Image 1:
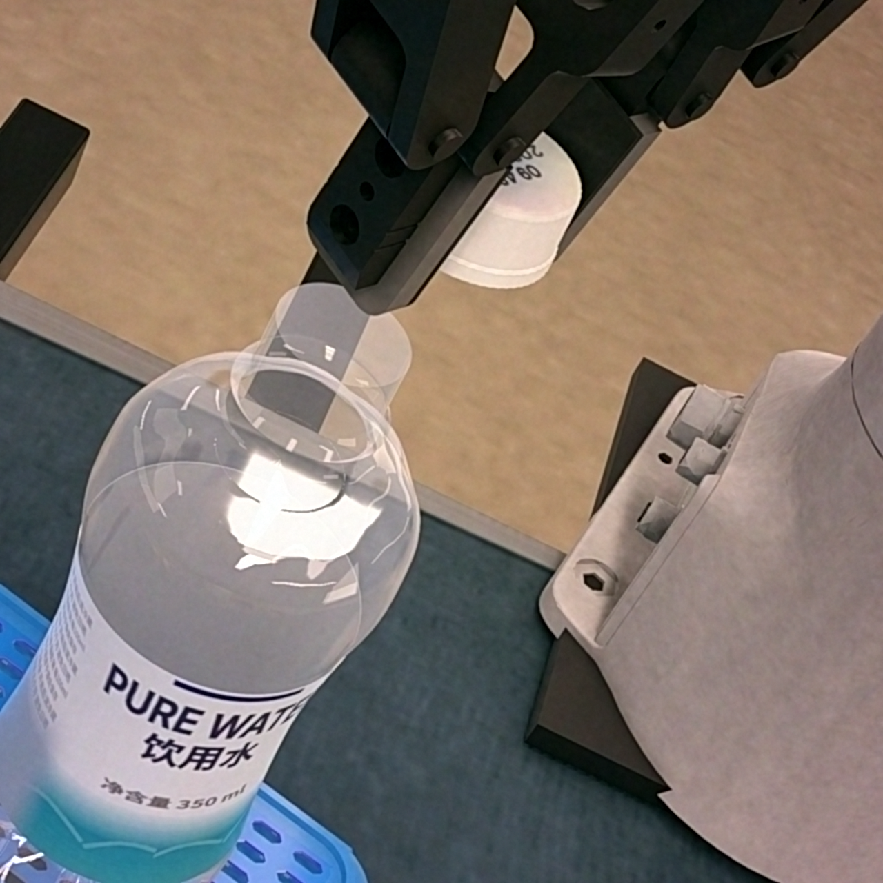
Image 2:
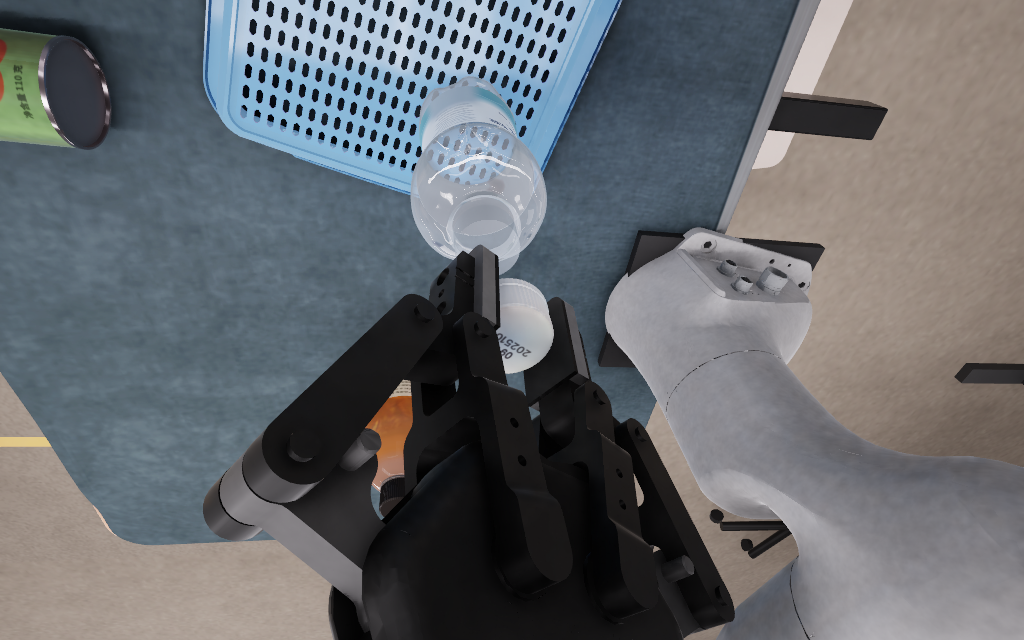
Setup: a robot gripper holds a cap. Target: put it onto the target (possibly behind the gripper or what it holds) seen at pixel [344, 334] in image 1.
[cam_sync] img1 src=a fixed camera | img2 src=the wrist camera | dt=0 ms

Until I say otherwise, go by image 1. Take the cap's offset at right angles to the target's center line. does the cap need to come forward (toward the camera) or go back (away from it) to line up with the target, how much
forward, 5.0 mm
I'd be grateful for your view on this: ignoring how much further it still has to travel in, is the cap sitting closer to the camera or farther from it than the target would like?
farther
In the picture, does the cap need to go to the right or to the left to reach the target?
It needs to go to the left.
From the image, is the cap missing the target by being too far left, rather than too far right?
No
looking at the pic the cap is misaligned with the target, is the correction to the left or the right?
to the left
